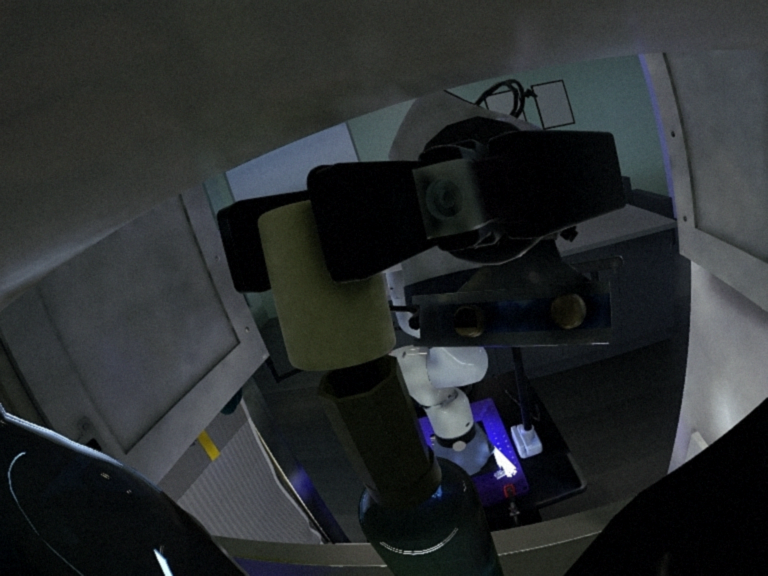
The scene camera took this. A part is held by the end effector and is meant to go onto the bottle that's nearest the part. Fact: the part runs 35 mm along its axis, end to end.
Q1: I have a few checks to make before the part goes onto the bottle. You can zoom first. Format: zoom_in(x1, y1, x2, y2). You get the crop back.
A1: zoom_in(230, 230, 430, 430)
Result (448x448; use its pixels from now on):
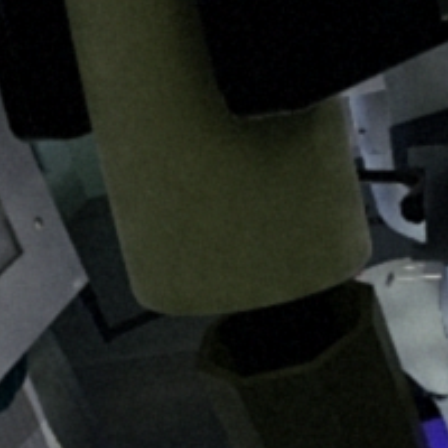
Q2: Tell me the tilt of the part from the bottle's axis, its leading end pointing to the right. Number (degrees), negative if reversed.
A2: -10
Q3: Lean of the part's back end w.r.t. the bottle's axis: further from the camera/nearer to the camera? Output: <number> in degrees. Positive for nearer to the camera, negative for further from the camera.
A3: -10
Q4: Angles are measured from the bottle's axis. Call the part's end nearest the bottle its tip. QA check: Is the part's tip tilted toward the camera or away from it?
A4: The tip is tilted 10° toward the camera.
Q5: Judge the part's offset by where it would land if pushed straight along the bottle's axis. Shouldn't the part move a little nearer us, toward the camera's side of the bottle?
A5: Yes
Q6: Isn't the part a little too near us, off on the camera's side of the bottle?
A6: No
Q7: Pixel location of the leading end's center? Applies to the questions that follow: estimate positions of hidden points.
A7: (254, 279)
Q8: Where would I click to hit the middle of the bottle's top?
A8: (284, 324)
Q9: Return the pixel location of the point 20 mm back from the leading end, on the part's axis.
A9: (217, 89)
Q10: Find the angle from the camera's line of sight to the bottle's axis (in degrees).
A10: 62 degrees
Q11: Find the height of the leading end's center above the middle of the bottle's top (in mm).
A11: 5.4 mm
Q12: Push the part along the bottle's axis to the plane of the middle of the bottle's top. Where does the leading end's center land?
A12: (272, 321)
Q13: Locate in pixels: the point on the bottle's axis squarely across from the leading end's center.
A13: (267, 281)
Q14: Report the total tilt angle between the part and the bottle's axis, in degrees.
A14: 14 degrees
